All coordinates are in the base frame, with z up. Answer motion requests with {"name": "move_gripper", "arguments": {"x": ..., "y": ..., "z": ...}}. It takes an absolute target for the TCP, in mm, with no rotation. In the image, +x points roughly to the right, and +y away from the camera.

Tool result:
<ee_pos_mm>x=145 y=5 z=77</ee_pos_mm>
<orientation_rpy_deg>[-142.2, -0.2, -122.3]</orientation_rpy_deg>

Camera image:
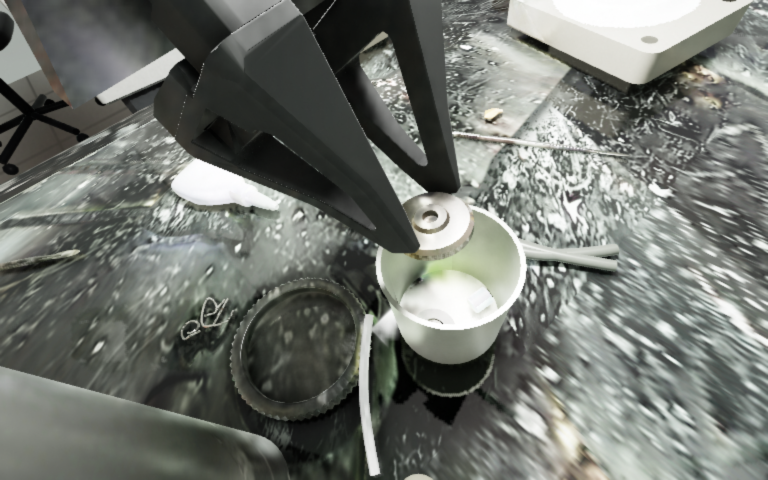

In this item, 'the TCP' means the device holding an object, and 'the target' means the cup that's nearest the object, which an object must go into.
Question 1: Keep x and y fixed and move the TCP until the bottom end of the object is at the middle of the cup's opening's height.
{"name": "move_gripper", "arguments": {"x": 145, "y": 5, "z": 61}}
